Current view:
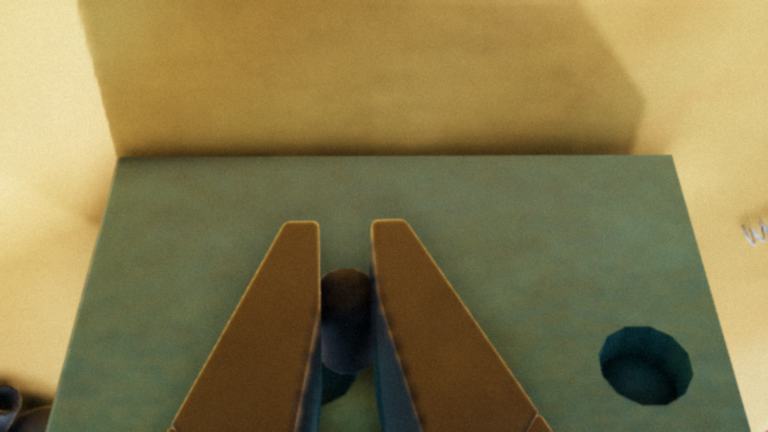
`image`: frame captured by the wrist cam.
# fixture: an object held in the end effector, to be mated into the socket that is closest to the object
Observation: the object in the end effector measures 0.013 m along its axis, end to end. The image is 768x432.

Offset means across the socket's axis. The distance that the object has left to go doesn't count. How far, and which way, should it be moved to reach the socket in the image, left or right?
5 mm left
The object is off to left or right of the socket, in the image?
Right
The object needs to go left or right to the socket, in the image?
Left
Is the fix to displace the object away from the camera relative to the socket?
Yes
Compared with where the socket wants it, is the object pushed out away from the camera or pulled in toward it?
Pulled in
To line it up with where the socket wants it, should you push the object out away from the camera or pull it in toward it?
Push out
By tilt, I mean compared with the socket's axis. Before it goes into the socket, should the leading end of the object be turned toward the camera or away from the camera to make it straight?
away
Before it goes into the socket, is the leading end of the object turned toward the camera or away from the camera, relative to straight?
toward
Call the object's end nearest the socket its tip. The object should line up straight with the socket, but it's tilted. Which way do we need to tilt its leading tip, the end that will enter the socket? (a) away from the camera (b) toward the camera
a
